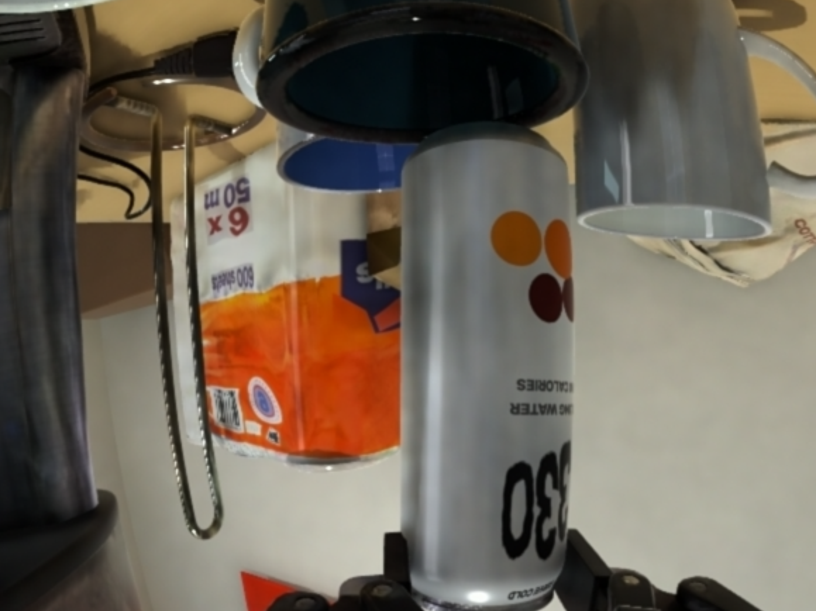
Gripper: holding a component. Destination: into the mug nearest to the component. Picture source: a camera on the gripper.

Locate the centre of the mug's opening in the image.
(420, 95)
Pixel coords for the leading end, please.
(483, 153)
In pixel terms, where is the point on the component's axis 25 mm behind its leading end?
(487, 220)
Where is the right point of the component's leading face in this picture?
(553, 155)
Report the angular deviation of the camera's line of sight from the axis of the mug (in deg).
66°
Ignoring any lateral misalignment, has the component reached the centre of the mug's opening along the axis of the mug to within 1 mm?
No
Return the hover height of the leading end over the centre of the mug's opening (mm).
17.7 mm
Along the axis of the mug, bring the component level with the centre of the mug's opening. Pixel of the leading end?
(480, 106)
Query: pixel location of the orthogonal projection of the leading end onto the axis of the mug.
(423, 144)
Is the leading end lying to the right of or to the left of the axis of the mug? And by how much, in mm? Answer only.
Right, 19.0 mm
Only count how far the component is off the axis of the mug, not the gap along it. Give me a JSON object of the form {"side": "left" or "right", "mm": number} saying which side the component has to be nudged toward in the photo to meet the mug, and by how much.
{"side": "left", "mm": 19.0}
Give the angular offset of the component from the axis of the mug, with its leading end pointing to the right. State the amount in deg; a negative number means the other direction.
1
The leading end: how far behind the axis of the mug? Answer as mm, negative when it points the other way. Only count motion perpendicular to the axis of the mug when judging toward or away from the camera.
11.5
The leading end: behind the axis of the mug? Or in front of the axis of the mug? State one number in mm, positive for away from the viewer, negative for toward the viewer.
11.5
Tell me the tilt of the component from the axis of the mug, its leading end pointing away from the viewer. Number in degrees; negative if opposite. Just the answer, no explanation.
9
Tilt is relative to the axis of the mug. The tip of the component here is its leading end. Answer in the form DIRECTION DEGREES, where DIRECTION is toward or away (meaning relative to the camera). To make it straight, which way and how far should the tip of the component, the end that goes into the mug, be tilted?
toward 9
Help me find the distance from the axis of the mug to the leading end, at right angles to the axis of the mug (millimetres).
22.2 mm
